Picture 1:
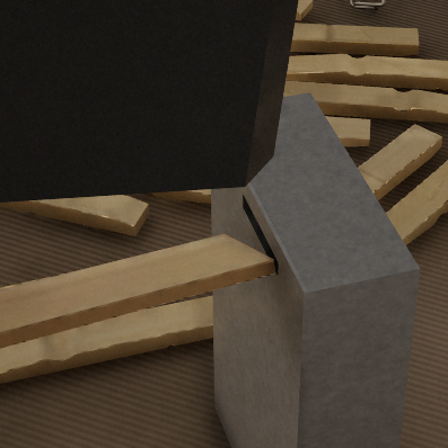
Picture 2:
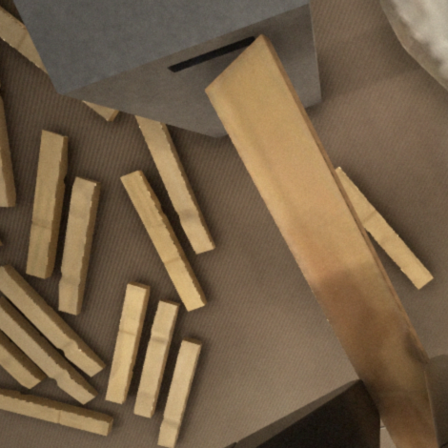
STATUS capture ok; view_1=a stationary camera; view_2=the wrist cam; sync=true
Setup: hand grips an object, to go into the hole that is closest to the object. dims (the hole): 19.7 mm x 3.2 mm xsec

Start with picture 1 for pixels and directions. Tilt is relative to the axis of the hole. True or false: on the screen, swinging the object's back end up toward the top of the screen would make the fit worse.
False
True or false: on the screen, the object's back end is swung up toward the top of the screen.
False
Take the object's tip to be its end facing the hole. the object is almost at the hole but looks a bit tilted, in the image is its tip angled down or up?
its tip is angled up.
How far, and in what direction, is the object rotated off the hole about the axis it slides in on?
23 degrees counterclockwise
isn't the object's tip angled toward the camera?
no
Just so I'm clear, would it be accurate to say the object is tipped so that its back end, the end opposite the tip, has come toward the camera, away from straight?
Yes
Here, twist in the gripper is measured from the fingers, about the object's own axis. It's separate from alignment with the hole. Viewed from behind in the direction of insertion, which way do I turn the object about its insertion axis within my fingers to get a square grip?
Clockwise
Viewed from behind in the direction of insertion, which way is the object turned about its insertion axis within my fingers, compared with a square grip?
Anticlockwise
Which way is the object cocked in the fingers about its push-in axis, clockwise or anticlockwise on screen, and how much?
anticlockwise, 12°
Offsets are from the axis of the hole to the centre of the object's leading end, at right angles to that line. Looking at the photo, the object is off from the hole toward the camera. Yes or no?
Yes
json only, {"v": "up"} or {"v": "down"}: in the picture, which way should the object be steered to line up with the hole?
{"v": "up"}
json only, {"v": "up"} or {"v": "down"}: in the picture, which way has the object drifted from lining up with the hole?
{"v": "down"}
